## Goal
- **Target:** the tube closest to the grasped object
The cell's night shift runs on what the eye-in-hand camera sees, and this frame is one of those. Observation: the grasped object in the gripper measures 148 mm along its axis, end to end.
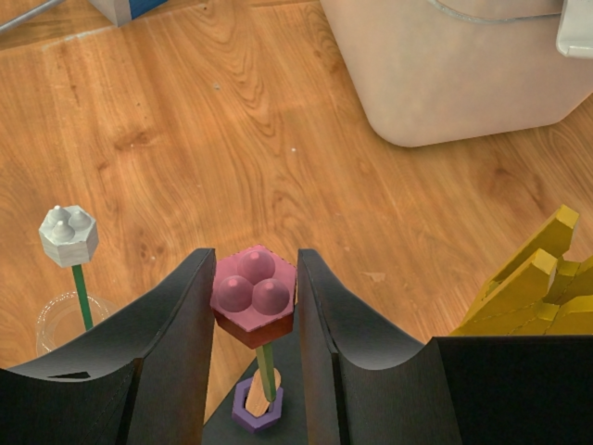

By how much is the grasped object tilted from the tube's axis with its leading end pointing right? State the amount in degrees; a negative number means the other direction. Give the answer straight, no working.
+7.1

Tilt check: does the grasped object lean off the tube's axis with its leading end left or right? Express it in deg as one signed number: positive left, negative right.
-7.1

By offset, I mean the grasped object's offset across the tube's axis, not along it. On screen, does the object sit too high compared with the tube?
No

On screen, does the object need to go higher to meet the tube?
Yes

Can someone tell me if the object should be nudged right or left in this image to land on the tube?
It should be nudged left.

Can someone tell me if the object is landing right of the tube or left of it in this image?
It's landing right of it.

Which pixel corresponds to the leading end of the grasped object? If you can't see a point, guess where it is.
(271, 398)

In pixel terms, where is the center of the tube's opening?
(267, 379)

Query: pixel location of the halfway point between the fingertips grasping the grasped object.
(257, 243)

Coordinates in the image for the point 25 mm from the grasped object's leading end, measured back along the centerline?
(269, 387)

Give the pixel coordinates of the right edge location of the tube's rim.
(278, 379)

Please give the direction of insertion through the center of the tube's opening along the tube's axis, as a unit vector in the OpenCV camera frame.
[-0.14, 0.46, 0.88]

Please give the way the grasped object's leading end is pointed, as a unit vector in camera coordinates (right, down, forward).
[-0.01, 0.46, 0.89]

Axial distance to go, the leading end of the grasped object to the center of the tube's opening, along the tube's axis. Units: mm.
Hard to tell when looking along the axis: roughly 0 to 19 mm. A side view would settle it.

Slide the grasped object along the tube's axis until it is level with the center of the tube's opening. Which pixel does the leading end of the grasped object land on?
(270, 399)

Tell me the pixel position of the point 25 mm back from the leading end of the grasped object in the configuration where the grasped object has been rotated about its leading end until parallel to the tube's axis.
(276, 387)

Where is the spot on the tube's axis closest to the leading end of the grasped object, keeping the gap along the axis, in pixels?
(267, 378)

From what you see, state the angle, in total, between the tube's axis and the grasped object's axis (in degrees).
7.2

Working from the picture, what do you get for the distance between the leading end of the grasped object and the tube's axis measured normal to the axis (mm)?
9.1
